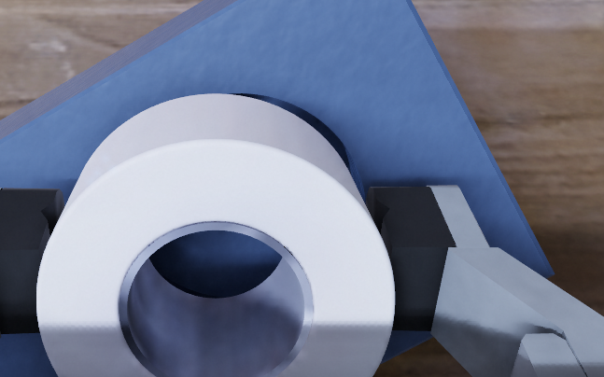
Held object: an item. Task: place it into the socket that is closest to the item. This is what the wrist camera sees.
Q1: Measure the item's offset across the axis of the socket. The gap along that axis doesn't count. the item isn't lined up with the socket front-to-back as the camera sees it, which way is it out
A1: forward, toward the camera
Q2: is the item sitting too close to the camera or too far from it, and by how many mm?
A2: too close to the camera, 5.9 mm
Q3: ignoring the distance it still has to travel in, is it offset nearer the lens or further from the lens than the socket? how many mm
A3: nearer the lens, 5.9 mm
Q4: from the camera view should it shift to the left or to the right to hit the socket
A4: to the right
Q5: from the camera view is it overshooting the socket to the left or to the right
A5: to the left
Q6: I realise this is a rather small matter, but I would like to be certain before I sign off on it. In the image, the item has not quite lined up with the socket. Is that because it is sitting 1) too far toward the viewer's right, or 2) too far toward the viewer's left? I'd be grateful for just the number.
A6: 2
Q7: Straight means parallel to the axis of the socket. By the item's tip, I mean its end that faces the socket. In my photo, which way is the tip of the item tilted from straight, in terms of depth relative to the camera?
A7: Toward the camera
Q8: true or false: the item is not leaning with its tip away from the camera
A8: true
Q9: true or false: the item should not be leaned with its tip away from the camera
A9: false
